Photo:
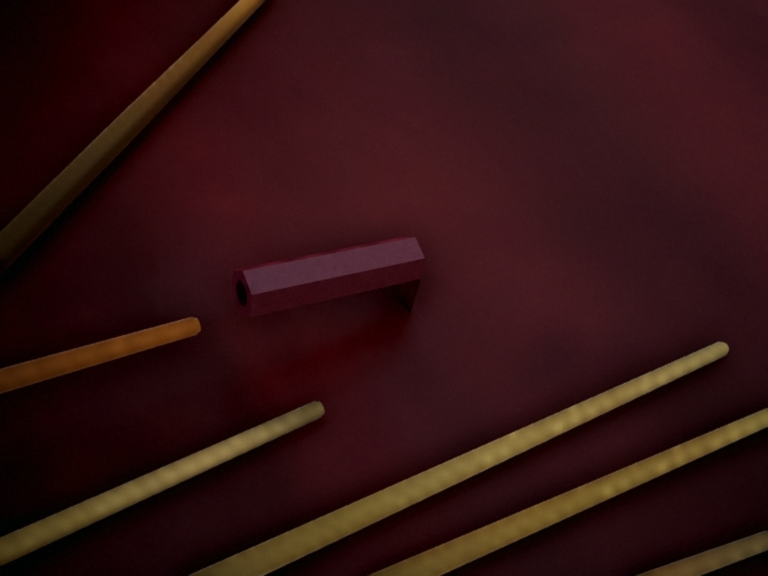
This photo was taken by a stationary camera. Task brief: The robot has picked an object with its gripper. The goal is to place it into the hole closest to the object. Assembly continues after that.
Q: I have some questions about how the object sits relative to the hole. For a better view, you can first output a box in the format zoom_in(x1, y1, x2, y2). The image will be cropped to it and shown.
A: zoom_in(90, 210, 280, 400)
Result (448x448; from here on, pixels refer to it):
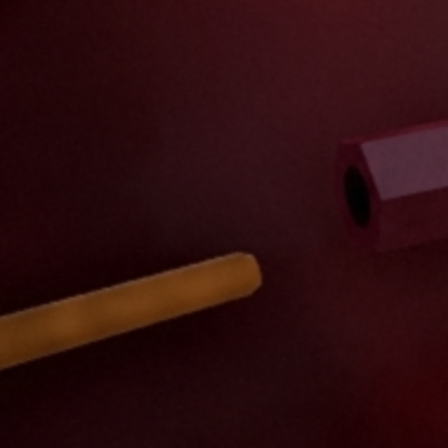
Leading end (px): x=255, y=270
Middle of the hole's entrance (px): x=357, y=196
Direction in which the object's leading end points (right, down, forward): [0.86, -0.25, 0.45]
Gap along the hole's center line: 10.3 mm
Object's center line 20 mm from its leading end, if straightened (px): x=51, y=315
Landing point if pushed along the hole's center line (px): x=352, y=248
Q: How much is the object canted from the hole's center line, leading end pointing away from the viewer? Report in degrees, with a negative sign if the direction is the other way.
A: -3.3
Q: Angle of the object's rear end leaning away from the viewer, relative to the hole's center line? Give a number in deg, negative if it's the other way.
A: 3.3
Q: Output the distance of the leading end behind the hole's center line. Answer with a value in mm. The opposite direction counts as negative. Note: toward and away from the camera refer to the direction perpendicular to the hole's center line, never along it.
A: 4.3
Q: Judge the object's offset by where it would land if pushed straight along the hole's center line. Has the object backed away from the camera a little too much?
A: Yes
